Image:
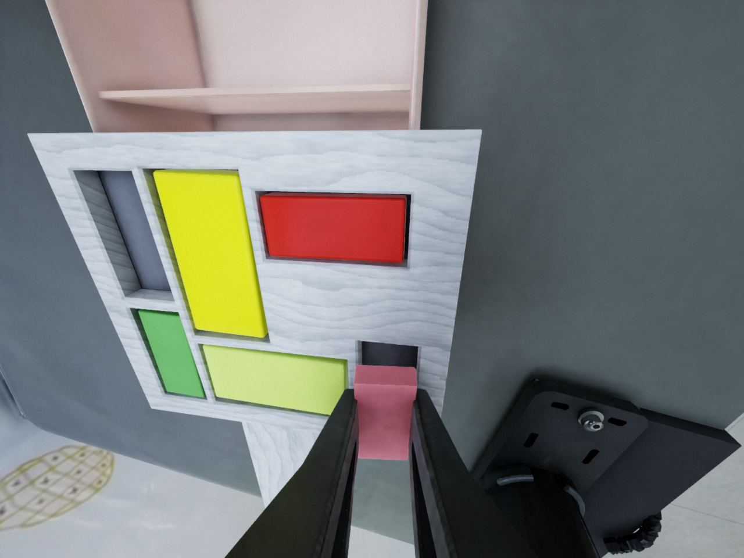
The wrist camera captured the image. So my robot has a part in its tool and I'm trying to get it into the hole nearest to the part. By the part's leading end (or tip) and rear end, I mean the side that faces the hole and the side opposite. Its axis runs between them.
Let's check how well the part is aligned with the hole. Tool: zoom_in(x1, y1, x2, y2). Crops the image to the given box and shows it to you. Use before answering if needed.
zoom_in(280, 290, 500, 510)
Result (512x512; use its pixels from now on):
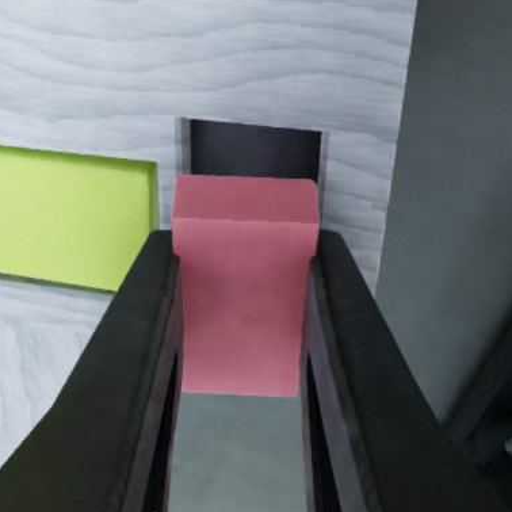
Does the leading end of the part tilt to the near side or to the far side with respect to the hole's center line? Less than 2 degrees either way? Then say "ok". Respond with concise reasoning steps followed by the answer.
Leading end at (242, 271)
10 mm back along its center line: (241, 336)
If it were straight, that would be at (233, 329)
The difference has a component of 5.4 px to the far side
At about 4.81 px/mm, that's 5.4 / 4.81 = 1.1 mm
Its rear end leans asin(1.1 / 10) = 6° that way, so its leading end points to the near side
Answer: near side
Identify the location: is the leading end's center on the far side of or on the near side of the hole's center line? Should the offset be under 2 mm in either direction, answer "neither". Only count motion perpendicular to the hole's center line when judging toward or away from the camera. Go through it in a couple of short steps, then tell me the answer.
Leading end at (242, 271), hole at (247, 241)
Gap along the axis ≈ 6.0 mm
Pushed straight in, it lands at (246, 241)
Its miss has a component of 0.4 px to the near side
Scale that way ≈ 4.55 px/mm
Offset = 0.4 / 4.55 = 0.1 mm
Answer: neither
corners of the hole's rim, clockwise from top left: (176, 118), (326, 132), (308, 347), (183, 329)
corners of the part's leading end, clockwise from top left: (175, 171), (316, 176), (295, 352), (183, 346)
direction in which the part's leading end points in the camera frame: [0.05, -0.53, 0.85]
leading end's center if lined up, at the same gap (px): (243, 272)
